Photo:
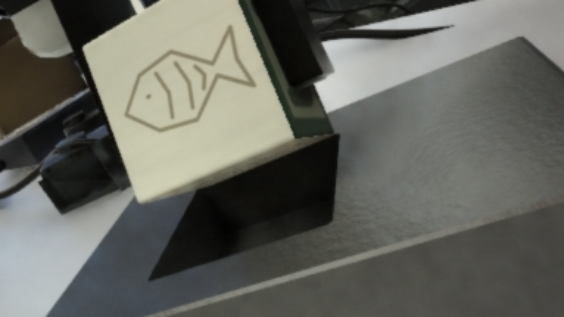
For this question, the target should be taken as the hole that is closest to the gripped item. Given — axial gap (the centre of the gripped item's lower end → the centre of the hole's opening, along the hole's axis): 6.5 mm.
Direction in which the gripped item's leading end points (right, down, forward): [0.36, 0.92, -0.16]
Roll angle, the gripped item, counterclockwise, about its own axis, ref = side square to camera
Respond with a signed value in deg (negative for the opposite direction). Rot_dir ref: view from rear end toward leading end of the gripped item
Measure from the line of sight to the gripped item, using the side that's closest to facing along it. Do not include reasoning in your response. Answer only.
-20.5
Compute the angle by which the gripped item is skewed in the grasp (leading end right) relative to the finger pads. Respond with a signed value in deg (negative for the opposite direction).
0.0
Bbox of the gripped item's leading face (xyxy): [137, 134, 336, 206]
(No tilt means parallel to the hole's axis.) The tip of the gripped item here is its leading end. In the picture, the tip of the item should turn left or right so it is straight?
right
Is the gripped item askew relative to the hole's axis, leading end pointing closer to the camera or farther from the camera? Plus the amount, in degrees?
22.1 degrees closer
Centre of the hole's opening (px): [251, 200]
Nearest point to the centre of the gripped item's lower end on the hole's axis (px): [235, 172]
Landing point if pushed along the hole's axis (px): [260, 196]
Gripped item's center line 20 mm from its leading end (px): [206, 69]
